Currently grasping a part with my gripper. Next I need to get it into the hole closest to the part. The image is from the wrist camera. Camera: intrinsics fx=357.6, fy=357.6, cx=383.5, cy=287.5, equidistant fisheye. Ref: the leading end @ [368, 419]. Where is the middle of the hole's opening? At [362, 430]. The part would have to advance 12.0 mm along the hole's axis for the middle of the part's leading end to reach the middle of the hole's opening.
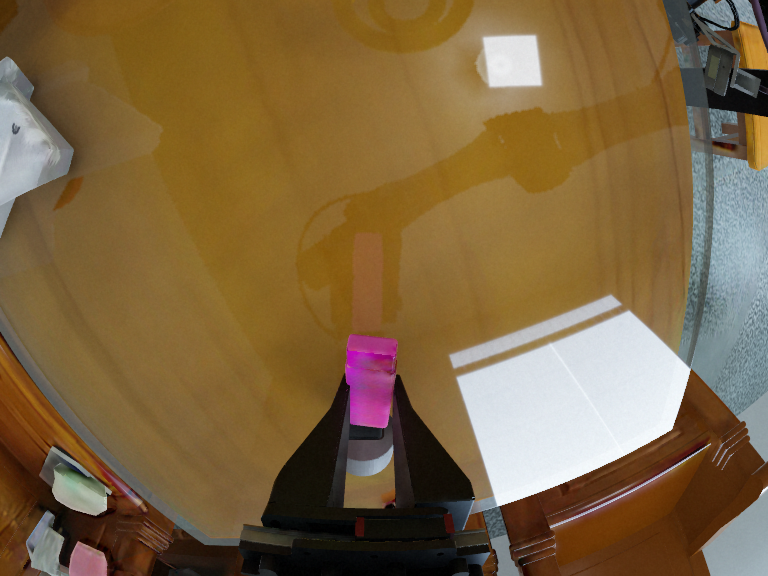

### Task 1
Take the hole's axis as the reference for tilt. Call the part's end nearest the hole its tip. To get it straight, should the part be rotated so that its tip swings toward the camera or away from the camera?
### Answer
Toward the camera
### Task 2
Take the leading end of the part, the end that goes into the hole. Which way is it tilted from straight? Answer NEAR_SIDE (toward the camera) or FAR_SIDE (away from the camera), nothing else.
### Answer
FAR_SIDE
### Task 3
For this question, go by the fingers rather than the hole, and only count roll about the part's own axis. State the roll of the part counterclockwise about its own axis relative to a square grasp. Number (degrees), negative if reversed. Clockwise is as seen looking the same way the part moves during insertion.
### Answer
-6
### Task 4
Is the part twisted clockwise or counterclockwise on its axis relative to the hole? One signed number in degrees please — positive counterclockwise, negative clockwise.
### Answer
-8
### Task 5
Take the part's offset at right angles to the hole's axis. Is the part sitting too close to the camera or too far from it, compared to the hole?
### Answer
Too far
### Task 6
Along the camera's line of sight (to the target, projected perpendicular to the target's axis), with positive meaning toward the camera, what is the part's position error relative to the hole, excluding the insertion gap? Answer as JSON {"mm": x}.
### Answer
{"mm": -2}
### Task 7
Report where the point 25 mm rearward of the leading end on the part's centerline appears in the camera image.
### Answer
[369, 401]
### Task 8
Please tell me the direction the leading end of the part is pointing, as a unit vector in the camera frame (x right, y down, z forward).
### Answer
[-0.06, 0.70, 0.71]
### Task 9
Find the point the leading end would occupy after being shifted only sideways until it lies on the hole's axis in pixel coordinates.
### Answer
[362, 422]
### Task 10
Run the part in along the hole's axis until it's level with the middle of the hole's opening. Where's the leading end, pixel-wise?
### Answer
[368, 427]
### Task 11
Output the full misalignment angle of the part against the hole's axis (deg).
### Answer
2
